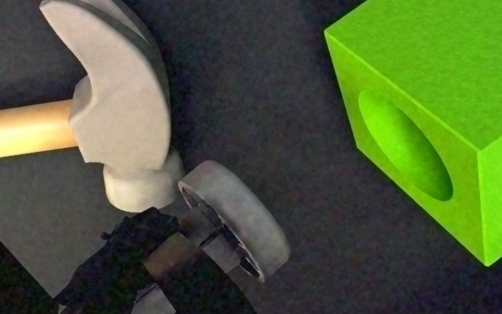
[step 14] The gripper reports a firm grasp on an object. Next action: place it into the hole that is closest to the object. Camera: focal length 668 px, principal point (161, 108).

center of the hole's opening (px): (402, 145)
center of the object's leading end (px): (249, 206)
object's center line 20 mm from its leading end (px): (189, 258)
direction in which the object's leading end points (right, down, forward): [0.76, -0.61, 0.20]
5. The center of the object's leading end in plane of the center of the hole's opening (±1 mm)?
no
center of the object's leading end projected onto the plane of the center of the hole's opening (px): (381, 112)
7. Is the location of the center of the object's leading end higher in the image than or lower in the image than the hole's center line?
higher
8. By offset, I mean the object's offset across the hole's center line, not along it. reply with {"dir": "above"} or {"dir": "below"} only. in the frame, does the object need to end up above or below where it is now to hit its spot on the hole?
{"dir": "below"}
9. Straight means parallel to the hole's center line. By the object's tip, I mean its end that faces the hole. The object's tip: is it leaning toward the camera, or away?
away
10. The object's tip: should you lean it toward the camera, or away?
toward
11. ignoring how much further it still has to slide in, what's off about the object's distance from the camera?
it's too close
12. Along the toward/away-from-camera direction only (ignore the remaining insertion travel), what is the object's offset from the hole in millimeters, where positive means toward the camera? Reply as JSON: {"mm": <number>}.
{"mm": 3.0}
